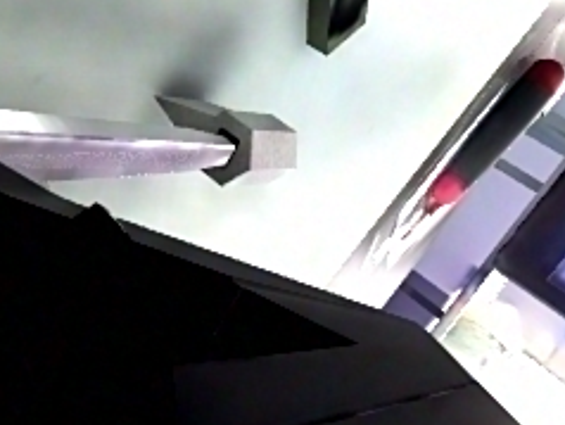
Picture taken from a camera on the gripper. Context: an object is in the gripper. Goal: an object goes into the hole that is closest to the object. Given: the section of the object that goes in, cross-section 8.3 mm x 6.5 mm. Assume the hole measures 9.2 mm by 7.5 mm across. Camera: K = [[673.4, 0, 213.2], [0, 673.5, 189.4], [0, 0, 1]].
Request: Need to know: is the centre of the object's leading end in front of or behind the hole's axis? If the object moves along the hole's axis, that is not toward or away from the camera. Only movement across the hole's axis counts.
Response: In front
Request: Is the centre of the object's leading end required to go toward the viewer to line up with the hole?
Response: No
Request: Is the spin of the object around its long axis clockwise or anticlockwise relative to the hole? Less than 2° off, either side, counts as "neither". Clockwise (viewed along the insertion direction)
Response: Clockwise
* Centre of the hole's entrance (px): (222, 148)
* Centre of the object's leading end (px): (223, 150)
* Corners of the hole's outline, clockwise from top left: (220, 125), (241, 141), (224, 171), (204, 155)
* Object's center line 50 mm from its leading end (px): (78, 149)
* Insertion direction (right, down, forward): [0.56, -0.05, 0.82]
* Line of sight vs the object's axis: 33°
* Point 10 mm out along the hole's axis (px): (200, 148)
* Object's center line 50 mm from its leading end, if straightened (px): (77, 149)
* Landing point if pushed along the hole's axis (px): (234, 150)
